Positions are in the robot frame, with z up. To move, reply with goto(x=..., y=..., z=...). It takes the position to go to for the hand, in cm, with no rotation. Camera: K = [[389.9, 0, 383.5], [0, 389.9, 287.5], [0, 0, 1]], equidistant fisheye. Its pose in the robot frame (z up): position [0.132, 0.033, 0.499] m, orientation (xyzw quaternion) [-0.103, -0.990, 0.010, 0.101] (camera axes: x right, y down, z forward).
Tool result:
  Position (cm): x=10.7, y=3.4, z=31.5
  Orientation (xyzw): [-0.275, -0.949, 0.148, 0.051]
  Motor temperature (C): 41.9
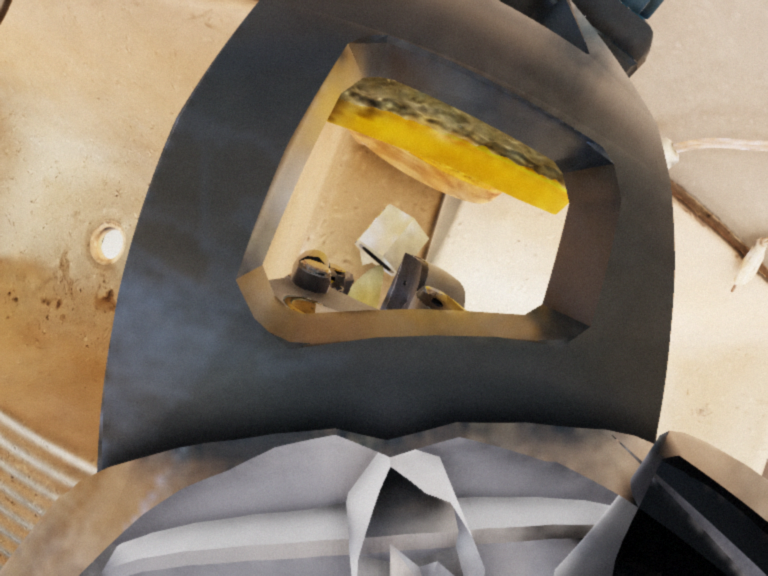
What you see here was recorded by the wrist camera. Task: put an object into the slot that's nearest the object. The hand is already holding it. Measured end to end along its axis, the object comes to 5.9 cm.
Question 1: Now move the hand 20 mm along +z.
goto(x=10.7, y=3.4, z=33.5)
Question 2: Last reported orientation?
[-0.275, -0.949, 0.148, 0.051]
